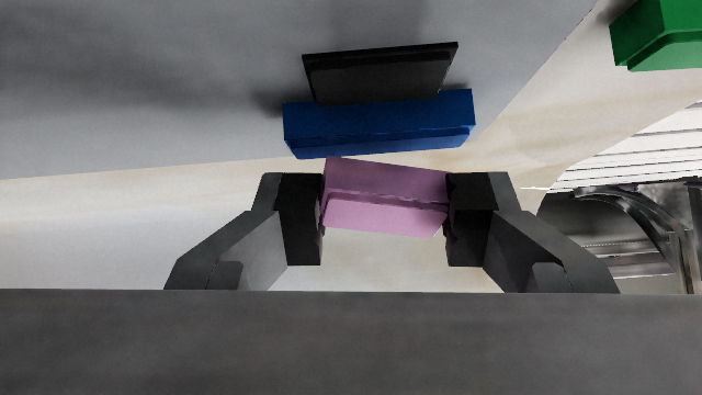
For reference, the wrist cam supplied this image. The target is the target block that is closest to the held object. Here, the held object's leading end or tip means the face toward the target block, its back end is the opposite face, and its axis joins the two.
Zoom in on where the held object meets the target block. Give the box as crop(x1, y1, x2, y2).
crop(230, 10, 570, 350)
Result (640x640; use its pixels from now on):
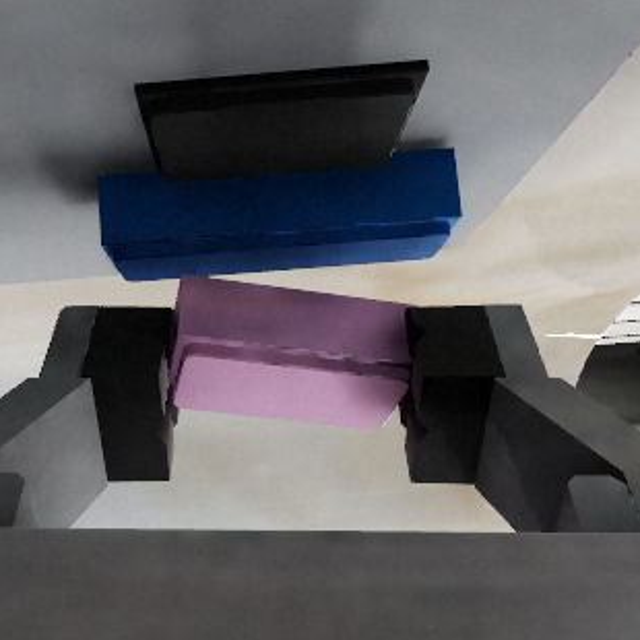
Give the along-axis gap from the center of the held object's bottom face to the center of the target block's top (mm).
9.2 mm
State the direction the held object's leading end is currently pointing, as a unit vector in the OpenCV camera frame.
[0.03, -0.83, 0.56]
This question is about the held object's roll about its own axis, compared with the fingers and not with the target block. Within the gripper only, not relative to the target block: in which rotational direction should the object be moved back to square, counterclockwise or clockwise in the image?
Counterclockwise
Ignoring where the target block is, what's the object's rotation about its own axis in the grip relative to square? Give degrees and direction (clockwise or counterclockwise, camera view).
12.9° clockwise
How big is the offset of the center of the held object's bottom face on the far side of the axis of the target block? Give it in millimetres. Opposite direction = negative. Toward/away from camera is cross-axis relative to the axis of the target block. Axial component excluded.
-0.4
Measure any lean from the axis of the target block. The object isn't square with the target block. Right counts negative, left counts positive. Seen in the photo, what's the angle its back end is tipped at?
3.6°
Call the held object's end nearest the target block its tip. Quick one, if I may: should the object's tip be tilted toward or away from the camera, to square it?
Toward
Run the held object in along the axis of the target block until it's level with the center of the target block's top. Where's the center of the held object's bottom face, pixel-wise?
(282, 259)
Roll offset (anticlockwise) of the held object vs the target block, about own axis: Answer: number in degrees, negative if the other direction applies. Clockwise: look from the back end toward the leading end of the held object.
-12.1
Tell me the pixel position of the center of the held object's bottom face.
(288, 324)
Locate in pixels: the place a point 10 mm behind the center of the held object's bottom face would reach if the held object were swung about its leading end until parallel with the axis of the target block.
(294, 395)
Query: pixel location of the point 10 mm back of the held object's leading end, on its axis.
(288, 385)
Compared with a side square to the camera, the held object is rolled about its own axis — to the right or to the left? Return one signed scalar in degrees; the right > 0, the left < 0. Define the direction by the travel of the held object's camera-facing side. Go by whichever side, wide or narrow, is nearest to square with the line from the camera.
13.6
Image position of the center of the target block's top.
(280, 260)
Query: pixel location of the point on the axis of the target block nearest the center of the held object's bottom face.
(286, 324)
